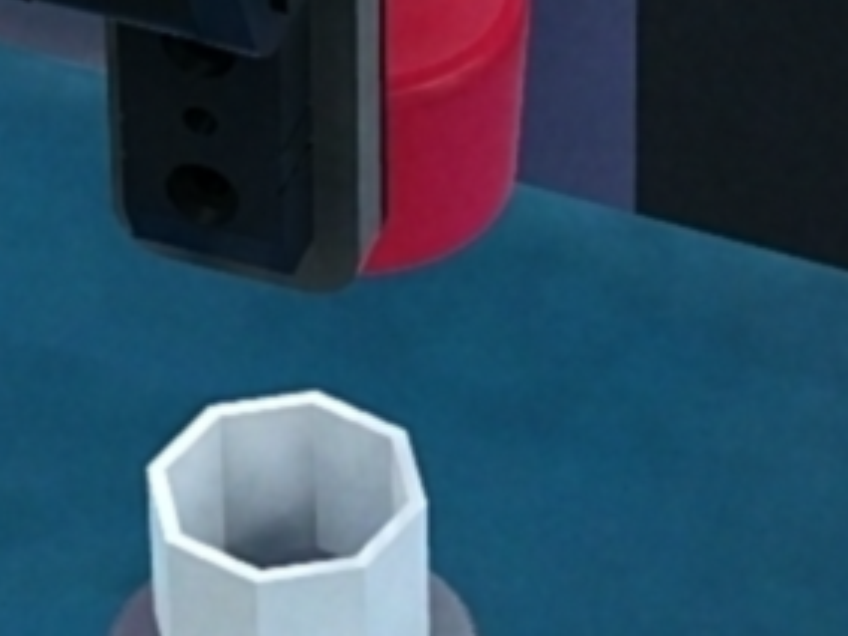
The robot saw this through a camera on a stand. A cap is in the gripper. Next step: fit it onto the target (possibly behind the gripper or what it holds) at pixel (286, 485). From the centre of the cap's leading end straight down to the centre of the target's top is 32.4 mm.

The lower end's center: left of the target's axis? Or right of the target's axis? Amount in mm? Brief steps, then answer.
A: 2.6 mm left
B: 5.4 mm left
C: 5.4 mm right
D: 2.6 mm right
Lower end at (339, 154), target at (286, 485)
Gap along the axis ≈ 32.4 mm
Pushed straight on, it lands at (346, 433)
Its miss has a component of 61.6 px right
Scale that way ≈ 11.36 px/mm
Offset = 61.6 / 11.36 = 5.4 mm
Answer: C

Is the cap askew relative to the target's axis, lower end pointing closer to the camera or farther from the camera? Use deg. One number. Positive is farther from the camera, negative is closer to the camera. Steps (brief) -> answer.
Lower end at (339, 154)
10 mm back along its center line: (345, 66)
If it were straight, that would be at (337, 64)
The difference has a component of 2.0 px closer to the camera
At about 7.6 px/mm, that's 2.0 / 7.6 = 0.3 mm
Its upper end leans asin(0.3 / 10) = 2° that way, so its lower end points farther from the camera
Answer: 2

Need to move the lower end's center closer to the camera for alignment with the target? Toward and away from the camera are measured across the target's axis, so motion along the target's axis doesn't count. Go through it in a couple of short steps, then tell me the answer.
Lower end at (339, 154), target at (286, 485)
Gap along the axis ≈ 32.4 mm
Pushed straight on, it lands at (346, 433)
Its miss has a component of 50.1 px farther from the camera
Scale that way ≈ 7.7 px/mm
Offset = 50.1 / 7.7 = 6.5 mm
Answer: yes

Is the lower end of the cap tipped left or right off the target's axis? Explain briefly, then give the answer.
Lower end at (339, 154)
10 mm back along its center line: (345, 66)
If it were straight, that would be at (337, 64)
The difference has a component of 8.0 px right
At about 11.83 px/mm, that's 8.0 / 11.83 = 0.7 mm
Its upper end leans asin(0.7 / 10) = 4° that way, so its lower end points left
Answer: left
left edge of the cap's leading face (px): (163, 150)
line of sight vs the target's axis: 47°
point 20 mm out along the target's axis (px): (281, 314)
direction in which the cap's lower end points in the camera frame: [-0.06, 0.69, 0.72]
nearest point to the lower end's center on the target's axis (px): (277, 205)
